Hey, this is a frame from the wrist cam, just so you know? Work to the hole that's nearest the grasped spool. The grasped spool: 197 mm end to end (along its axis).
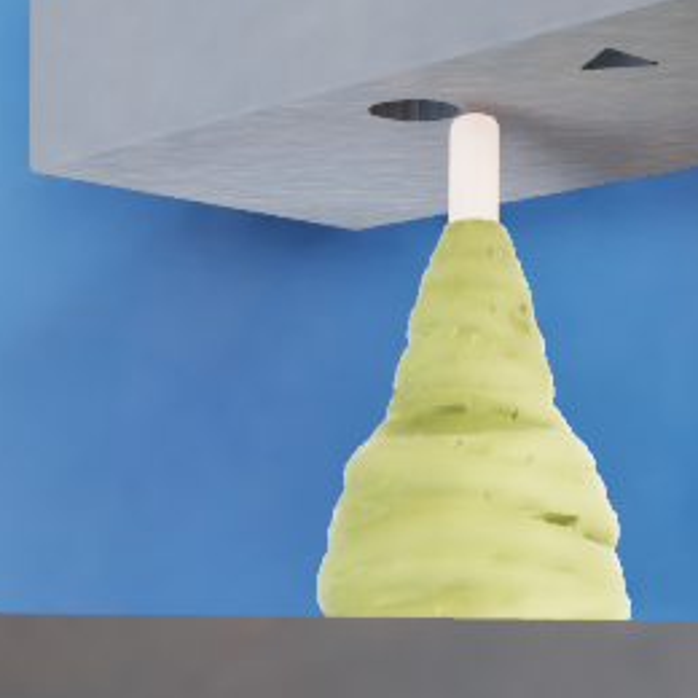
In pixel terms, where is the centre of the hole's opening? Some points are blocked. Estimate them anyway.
[414, 110]

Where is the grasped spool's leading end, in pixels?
[474, 121]

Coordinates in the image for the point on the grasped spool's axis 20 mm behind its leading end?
[472, 340]

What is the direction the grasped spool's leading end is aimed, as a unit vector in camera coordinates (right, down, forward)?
[0.02, -1.00, 0.07]

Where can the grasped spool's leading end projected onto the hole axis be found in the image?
[414, 126]

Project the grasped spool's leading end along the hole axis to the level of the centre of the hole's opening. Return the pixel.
[475, 105]

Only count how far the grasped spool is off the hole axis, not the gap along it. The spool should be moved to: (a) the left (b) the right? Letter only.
a

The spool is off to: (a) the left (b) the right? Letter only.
b

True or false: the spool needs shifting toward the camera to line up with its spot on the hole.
False

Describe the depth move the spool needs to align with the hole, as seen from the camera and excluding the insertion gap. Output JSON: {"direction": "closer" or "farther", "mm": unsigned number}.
{"direction": "farther", "mm": 2}

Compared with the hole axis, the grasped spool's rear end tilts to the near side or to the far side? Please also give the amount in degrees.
10° to the near side
